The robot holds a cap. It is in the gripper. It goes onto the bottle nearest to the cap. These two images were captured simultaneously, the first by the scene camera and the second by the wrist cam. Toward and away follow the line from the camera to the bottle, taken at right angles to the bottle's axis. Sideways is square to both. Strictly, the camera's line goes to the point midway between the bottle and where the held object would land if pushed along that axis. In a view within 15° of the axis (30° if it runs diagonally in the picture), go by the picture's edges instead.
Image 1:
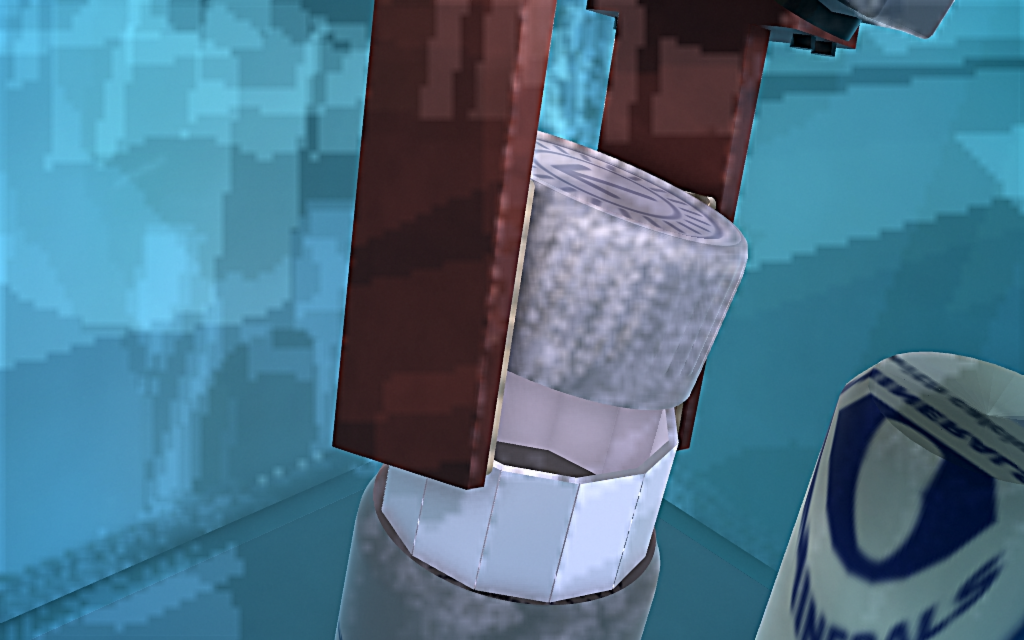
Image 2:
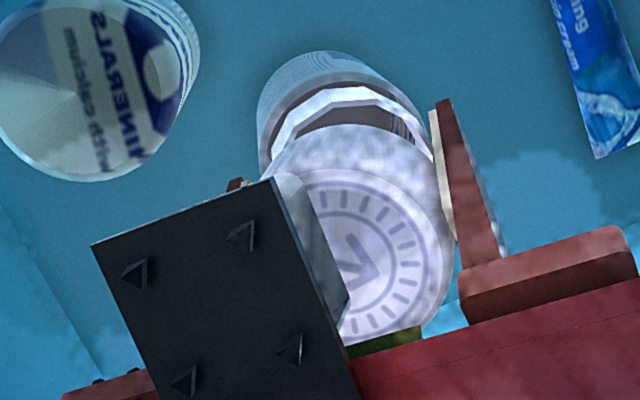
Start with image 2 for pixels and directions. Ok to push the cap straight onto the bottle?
No. Swing the cap's tail end 15° right, pivoting on its leading end. Shift the cap 5 mm right and 6 mm closer to the camera. Then guide it straight on.
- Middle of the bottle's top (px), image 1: [541, 398]
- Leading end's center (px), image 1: [541, 331]
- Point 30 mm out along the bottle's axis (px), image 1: [586, 211]
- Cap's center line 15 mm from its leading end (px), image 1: [580, 238]
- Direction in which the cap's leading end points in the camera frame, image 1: [-0.37, 0.89, 0.28]
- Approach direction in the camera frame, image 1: [-0.19, 0.86, 0.47]
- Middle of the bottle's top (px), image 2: [357, 182]
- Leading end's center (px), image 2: [353, 220]
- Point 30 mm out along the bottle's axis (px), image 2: [378, 221]
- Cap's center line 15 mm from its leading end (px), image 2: [344, 247]
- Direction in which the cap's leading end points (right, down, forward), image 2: [0.16, -0.36, 0.92]
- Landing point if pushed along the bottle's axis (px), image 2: [349, 211]
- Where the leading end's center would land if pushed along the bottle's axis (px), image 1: [532, 371]
